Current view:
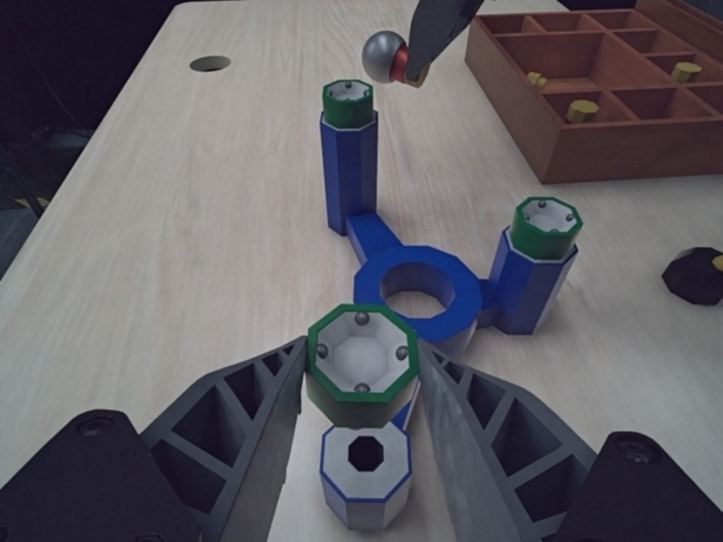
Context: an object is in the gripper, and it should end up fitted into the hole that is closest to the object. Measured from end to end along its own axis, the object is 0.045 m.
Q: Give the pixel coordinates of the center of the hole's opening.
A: [365, 453]

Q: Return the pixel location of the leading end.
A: [355, 416]

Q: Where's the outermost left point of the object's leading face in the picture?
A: [340, 416]

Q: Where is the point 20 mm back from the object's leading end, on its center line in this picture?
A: [358, 390]

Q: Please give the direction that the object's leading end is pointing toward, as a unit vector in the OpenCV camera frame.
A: [-0.05, 0.65, 0.76]

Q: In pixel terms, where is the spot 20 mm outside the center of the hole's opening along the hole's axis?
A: [365, 432]

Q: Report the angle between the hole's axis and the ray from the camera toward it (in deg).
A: 21

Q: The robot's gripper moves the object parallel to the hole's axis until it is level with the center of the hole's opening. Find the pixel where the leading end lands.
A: [357, 454]

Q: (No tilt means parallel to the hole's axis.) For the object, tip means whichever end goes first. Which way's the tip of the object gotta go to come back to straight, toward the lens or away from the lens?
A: Toward

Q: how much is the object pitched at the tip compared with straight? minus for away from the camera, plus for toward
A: -3°

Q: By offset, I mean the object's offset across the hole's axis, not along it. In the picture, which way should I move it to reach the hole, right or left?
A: right

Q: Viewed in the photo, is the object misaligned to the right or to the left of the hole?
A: Left

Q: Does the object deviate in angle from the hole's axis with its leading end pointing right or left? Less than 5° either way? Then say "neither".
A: neither

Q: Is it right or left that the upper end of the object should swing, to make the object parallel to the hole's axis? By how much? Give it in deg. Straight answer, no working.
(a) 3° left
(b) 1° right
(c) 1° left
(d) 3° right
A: a

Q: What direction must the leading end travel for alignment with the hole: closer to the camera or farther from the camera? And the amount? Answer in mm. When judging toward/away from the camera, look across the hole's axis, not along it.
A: 0 mm
